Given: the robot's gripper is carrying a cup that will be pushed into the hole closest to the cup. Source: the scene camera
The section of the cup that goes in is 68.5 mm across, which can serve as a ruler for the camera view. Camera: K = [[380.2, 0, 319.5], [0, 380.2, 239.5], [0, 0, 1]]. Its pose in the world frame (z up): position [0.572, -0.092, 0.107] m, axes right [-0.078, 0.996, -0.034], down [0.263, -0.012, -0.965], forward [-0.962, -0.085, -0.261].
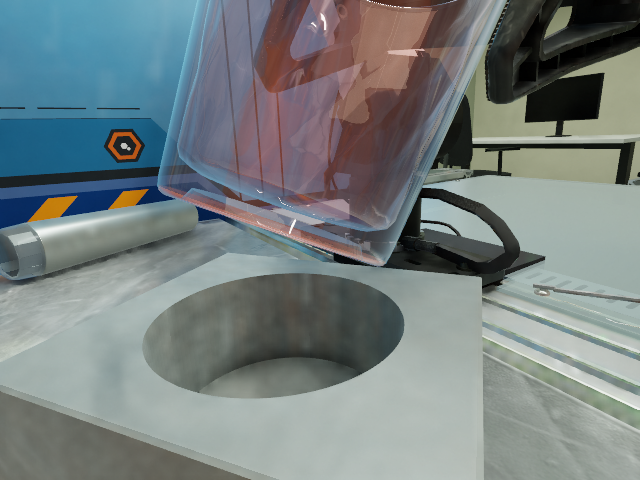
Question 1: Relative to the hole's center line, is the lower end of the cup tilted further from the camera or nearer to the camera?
nearer
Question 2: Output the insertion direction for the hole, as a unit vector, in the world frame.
[0.00, 0.00, -1.00]
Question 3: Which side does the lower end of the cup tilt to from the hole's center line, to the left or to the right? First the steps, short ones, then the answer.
Lower end at [274, 231]
50 mm back along its center line: [333, 55]
If it were straight, that would be at [259, 21]
The difference has a component of 76.4 px to the right
At about 3.99 px/mm, that's 76.4 / 3.99 = 19.1 mm
Its back end leans asin(19.1 / 50) = 22° that way, so its lower end points to the left
=> left
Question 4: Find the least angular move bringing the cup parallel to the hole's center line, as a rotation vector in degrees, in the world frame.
[19, 18, 0]
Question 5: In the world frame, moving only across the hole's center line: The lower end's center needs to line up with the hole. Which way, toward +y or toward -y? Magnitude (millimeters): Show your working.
Move to the right ≈ -0.6 mm, along [-0.21, 0.98, 0.00]
Move further from the camera ≈ -0.9 mm, along [-0.98, -0.21, 0.00]
y: -0.6 × 0.98 + -0.9 × -0.21 = -0.4 mm
=> -y, 0.4 mm
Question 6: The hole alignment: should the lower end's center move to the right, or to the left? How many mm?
left, 0.6 mm
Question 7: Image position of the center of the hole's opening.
[277, 316]
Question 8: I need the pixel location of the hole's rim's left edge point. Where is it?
[148, 328]
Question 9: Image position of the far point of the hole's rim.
[274, 274]
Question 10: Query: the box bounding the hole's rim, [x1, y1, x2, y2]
[142, 273, 404, 398]
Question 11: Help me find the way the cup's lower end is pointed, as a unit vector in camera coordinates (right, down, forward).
[-0.32, 0.95, -0.03]
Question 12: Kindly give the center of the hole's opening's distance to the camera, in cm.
10.9 cm
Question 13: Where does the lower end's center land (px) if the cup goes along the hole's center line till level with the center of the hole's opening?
[279, 314]
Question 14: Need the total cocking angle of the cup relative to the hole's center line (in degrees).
26°
